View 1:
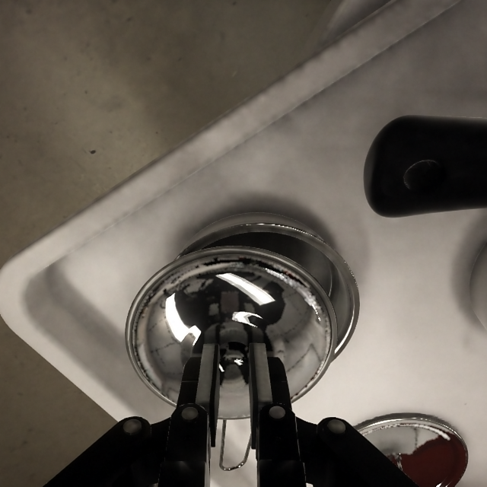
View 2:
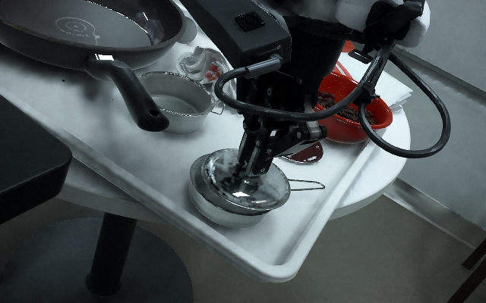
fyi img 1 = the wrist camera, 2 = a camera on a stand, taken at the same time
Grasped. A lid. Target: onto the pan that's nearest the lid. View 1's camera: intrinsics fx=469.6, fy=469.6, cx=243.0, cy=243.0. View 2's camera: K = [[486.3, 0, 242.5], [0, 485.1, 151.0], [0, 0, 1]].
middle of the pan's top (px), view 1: (257, 315)
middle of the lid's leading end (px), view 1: (232, 339)
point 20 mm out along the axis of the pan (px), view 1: (260, 343)
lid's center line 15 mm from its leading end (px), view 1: (233, 361)
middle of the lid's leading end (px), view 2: (246, 178)
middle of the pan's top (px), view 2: (235, 182)
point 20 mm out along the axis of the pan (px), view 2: (241, 167)
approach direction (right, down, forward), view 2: [-0.32, 0.77, 0.54]
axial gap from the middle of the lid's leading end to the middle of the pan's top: 15.6 mm
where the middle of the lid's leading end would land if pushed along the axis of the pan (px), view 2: (241, 189)
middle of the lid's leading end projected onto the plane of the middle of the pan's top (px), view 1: (232, 318)

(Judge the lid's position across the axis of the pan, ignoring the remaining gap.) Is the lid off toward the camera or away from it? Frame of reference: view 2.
toward
